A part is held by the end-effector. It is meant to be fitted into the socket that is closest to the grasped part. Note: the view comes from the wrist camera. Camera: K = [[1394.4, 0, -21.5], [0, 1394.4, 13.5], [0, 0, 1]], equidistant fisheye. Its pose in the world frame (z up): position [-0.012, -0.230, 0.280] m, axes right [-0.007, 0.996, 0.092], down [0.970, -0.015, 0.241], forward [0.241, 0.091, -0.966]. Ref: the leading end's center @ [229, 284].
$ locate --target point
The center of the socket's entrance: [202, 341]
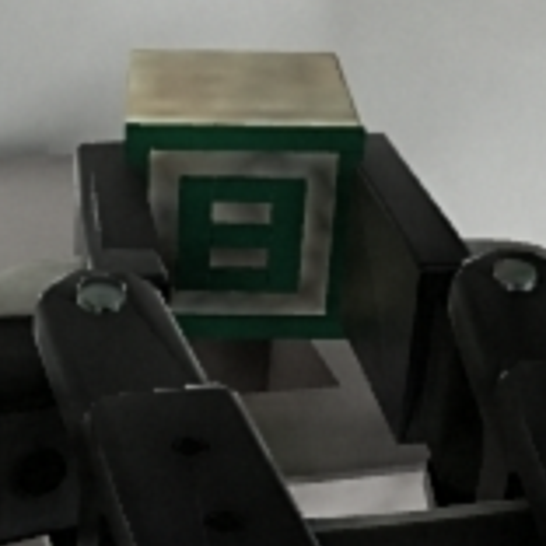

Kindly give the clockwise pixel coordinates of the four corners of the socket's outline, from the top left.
[76, 300], [276, 289], [341, 386], [113, 403]

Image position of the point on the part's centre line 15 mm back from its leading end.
[235, 181]

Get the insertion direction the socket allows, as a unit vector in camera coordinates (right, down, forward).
[-0.01, 0.97, 0.24]

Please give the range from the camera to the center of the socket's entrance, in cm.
18.8 cm

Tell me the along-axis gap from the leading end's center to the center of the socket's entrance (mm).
8.5

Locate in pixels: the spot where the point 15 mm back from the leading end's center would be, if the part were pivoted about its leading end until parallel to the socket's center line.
[237, 178]

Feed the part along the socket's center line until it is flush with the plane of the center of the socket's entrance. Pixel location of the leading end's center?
[224, 342]

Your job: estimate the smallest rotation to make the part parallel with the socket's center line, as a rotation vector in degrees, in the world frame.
[0, -3, -2]

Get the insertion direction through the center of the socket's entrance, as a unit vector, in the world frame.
[1.00, 0.00, 0.00]

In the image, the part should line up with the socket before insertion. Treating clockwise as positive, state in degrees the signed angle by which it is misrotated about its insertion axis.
+12°

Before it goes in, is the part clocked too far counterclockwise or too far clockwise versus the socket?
clockwise

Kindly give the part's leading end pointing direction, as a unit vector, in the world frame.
[1.00, 0.03, -0.06]

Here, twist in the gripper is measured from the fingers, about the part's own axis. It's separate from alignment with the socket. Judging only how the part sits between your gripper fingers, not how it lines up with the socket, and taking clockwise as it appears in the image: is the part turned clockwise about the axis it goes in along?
Yes

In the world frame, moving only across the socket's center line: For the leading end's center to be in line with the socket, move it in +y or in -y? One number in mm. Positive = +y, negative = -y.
-2.9

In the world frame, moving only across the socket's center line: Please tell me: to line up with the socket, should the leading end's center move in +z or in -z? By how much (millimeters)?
0.4 mm -z

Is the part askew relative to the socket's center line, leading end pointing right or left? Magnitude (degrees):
1° right

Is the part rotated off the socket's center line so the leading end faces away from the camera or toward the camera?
Away

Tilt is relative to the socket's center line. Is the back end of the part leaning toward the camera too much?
Yes

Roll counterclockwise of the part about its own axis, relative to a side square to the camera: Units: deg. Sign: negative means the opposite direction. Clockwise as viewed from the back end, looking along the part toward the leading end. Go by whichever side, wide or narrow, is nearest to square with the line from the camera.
4
